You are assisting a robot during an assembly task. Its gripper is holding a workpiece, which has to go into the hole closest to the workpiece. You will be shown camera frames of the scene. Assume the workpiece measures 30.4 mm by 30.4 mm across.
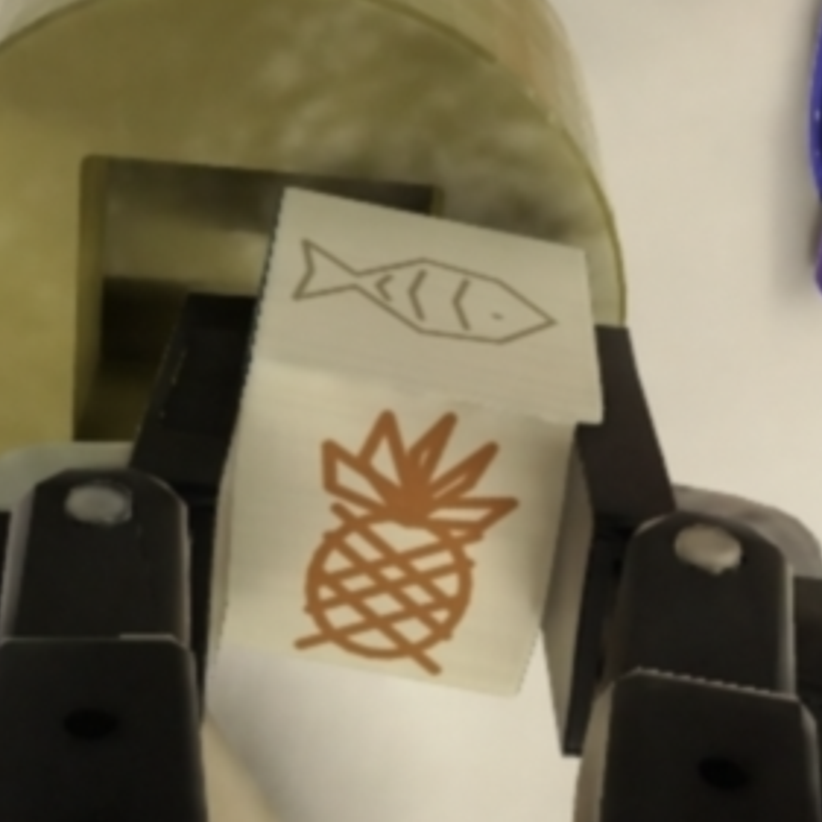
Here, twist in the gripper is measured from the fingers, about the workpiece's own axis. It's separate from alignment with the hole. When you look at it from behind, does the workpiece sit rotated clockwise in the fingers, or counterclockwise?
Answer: clockwise
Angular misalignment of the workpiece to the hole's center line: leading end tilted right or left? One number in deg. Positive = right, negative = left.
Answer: 1
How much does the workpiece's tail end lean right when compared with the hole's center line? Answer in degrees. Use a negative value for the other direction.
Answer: -1
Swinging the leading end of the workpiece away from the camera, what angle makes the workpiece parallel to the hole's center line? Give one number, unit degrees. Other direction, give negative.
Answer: 0
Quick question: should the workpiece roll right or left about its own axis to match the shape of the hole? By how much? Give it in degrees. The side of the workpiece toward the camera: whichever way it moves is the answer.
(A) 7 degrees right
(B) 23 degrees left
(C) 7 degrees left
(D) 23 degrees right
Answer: C
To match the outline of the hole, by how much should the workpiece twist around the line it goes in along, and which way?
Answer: Anticlockwise, 7°.
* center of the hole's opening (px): (252,325)
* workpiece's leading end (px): (401,344)
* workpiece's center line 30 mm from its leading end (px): (391,533)
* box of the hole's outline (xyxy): [71, 153, 445, 480]
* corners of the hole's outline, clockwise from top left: (79,153), (445,186), (409,480), (71,454)
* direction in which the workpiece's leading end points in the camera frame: [-0.02, -0.43, 0.90]
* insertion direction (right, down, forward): [-0.04, -0.43, 0.90]
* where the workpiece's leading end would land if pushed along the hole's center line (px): (401,327)
